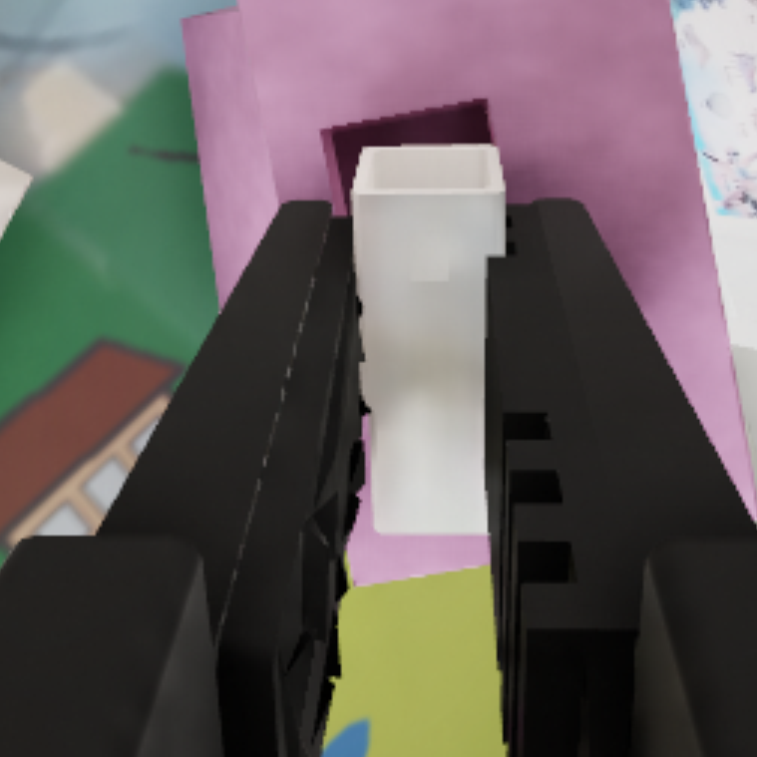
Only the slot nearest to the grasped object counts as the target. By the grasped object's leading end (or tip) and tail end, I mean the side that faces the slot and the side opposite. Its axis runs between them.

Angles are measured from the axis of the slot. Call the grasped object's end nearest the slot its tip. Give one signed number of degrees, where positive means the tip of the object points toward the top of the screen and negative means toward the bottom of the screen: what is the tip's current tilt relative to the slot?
15

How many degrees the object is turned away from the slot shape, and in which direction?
10° clockwise
